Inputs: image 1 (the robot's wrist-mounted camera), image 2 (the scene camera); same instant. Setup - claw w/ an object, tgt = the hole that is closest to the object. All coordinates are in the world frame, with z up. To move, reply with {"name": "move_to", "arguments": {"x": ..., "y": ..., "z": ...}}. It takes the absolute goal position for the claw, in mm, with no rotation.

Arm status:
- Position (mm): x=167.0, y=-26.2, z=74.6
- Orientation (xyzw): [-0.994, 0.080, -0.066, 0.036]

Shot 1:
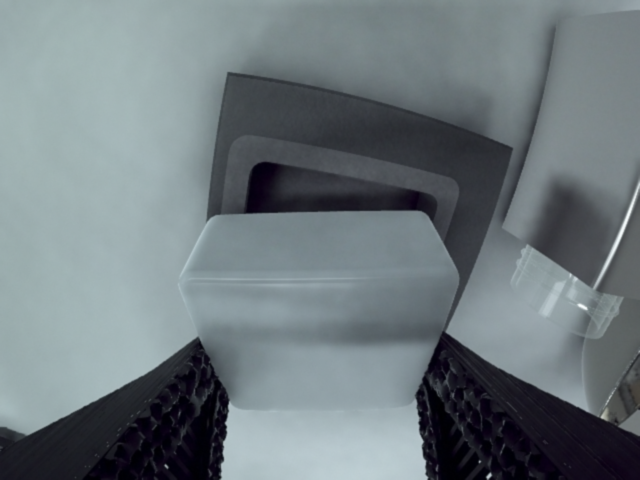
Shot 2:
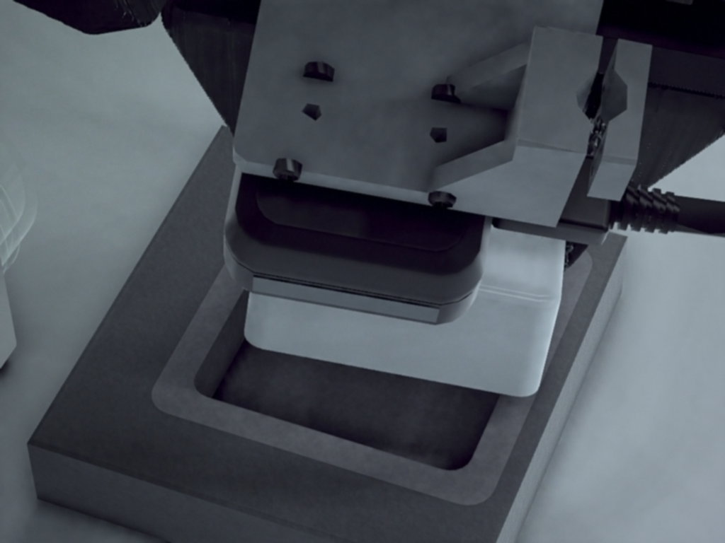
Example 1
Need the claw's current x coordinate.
167.0 mm
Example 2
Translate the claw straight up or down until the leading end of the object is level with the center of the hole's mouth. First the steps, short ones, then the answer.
Now at x=167.0, y=-26.2, z=74.6
Move by x=0.0, y=0.0, z=-9.1
x: 167.0 + 0.0 = 167.0
y: -26.2 + 0.0 = -26.2
z: 74.6 - 9.1 = 65.5
=> {"name": "move_to", "arguments": {"x": 167.0, "y": -26.2, "z": 65.5}}
